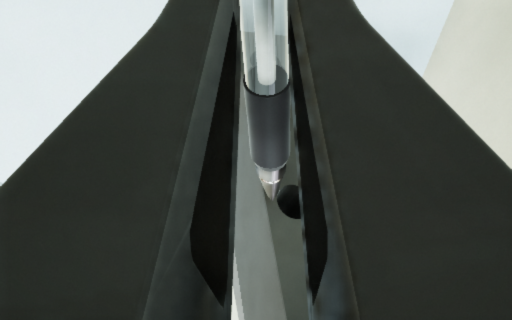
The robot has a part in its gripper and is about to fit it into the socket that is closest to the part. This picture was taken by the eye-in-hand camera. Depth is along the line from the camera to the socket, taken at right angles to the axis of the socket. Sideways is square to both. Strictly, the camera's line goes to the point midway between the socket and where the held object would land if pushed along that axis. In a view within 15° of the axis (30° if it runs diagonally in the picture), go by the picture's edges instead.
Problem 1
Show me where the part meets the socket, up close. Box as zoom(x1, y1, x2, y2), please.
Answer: zoom(180, 130, 370, 320)
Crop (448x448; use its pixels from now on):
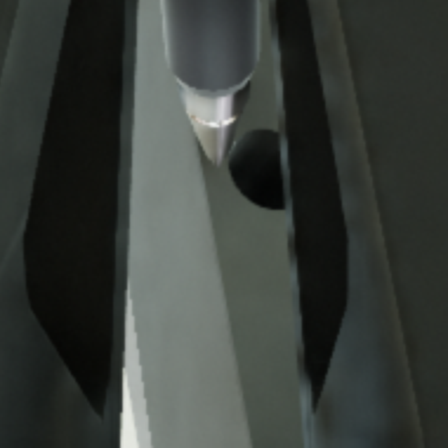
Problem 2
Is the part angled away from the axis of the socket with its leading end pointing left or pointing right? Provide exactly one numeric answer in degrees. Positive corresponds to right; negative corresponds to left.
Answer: 19
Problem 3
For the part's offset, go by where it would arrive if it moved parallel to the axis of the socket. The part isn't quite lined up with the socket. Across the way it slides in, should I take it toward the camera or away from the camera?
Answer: away
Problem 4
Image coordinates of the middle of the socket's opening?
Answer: (270, 168)
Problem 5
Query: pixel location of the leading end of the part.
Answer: (217, 164)
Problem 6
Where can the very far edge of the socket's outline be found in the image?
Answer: (293, 140)
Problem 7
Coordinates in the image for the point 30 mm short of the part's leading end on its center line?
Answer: (211, 25)
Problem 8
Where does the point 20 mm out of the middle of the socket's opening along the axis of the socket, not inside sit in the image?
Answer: (332, 97)
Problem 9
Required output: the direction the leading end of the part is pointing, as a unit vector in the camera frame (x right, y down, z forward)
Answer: [0.05, 0.56, 0.82]
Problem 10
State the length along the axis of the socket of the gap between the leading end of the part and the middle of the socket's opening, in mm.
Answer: 1 mm
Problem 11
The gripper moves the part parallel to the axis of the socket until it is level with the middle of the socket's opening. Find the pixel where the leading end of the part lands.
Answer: (214, 168)
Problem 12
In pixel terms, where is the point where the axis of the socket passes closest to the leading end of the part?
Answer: (274, 164)
